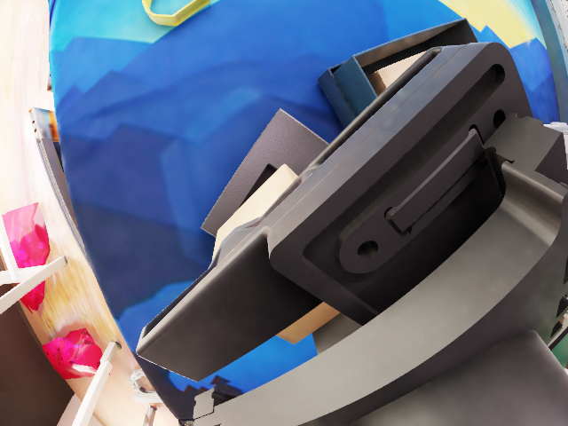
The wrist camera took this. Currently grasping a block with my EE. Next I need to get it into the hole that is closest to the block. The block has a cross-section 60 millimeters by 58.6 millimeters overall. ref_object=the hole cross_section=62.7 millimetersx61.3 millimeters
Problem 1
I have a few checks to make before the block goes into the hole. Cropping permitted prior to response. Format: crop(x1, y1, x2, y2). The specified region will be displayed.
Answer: crop(180, 80, 430, 330)
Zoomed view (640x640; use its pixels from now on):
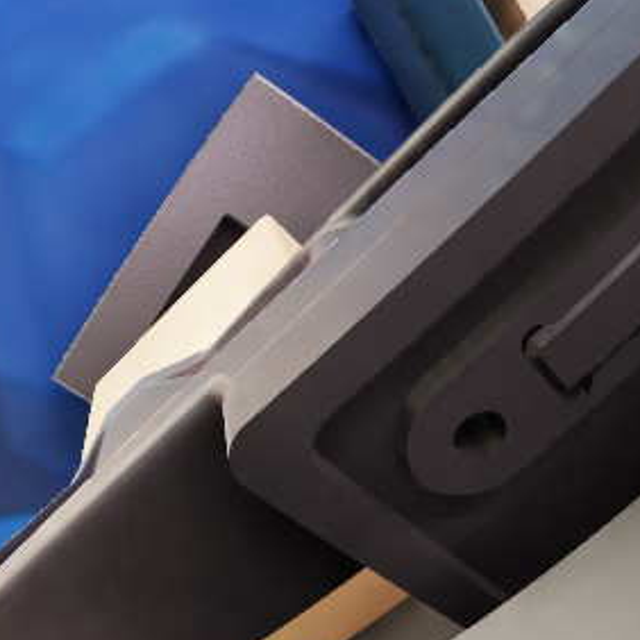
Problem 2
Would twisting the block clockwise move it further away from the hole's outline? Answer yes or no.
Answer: Yes
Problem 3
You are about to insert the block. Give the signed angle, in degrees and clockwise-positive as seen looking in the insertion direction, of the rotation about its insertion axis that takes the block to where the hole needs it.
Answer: -9°
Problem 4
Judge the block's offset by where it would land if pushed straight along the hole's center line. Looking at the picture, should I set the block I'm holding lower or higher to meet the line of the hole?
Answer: lower
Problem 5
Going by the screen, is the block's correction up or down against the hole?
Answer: The correction is down on the screen.
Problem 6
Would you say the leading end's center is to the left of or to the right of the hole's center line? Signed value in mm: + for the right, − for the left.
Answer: -3.3
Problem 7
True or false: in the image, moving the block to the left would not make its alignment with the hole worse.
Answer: False
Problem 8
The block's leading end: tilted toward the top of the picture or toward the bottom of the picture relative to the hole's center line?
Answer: up
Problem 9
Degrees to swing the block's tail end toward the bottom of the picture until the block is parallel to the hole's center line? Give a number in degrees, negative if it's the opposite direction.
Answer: -14
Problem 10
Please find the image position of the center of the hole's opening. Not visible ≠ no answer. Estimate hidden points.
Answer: (250, 348)
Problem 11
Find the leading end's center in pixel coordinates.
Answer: (262, 376)
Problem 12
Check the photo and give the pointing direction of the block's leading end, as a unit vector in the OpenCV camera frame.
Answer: [-0.12, -0.43, 0.89]
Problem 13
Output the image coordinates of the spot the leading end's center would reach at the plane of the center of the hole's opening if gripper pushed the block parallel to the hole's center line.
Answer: (240, 338)
